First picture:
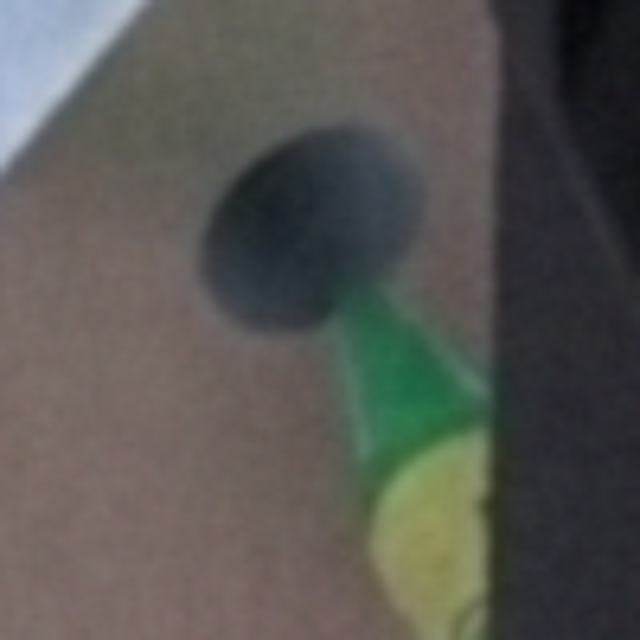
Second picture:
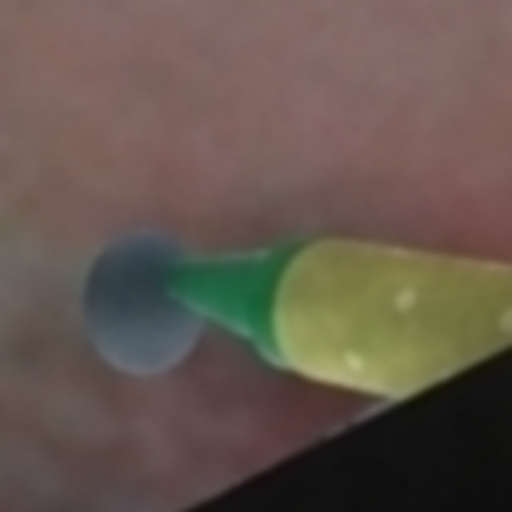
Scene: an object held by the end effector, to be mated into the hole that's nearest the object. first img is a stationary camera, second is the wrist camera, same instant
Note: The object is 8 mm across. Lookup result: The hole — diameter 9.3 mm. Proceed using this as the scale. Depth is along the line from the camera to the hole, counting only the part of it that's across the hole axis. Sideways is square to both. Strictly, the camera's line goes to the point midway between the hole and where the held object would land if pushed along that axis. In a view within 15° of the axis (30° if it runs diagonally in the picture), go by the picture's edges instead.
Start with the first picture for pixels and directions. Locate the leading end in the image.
(361, 305)

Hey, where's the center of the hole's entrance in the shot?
(312, 230)

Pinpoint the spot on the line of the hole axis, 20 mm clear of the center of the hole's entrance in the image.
(553, 535)

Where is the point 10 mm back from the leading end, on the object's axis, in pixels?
(443, 458)

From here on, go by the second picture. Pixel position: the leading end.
(173, 278)

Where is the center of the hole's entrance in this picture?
(146, 302)

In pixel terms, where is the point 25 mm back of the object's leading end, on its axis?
(470, 337)

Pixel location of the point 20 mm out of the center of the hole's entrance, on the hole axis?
(333, 316)

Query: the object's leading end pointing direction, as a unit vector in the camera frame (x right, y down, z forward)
[-0.67, -0.10, 0.74]

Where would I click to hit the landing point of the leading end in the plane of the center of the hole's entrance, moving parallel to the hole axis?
(149, 276)

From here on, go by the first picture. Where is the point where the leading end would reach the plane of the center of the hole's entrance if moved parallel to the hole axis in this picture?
(325, 259)

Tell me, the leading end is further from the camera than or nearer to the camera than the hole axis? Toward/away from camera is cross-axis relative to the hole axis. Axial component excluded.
further

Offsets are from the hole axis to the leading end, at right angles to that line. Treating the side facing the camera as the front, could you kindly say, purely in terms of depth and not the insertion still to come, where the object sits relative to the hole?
Behind it

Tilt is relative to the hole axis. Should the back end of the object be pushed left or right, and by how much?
Right, 6°

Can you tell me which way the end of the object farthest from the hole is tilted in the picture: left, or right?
Left

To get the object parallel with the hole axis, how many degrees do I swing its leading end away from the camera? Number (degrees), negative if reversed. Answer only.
-6

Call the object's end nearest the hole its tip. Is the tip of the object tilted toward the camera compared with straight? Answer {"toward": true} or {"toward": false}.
{"toward": false}
